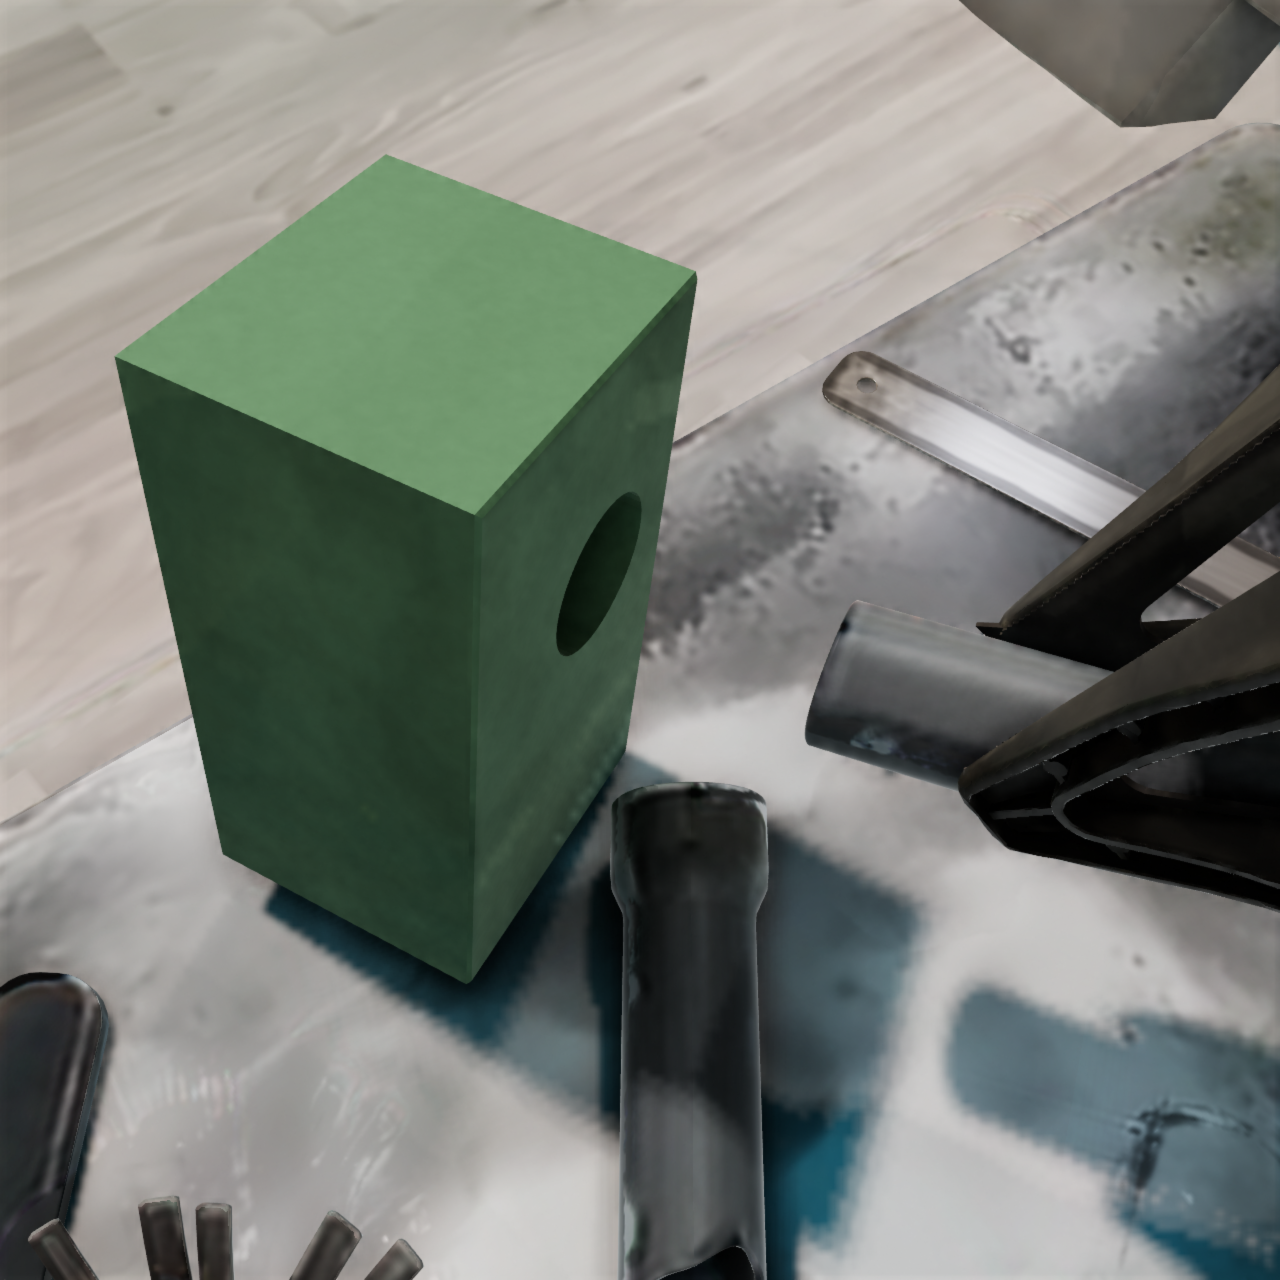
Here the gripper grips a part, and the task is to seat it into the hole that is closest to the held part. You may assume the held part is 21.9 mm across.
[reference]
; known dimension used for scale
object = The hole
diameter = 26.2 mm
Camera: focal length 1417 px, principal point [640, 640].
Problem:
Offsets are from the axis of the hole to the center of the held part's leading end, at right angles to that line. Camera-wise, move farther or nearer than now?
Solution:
Nearer
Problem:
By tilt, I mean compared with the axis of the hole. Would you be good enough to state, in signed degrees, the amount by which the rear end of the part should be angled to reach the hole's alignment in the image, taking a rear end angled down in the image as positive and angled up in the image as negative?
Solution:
+7°
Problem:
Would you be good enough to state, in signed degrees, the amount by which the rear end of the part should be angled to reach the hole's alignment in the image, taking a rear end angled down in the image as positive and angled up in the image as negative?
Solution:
+7°
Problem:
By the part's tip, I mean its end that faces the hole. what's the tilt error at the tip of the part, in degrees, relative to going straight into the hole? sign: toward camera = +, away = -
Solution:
-2°
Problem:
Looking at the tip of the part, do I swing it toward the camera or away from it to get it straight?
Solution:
Toward
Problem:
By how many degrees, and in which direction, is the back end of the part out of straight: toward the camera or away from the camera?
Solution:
2°, toward the camera
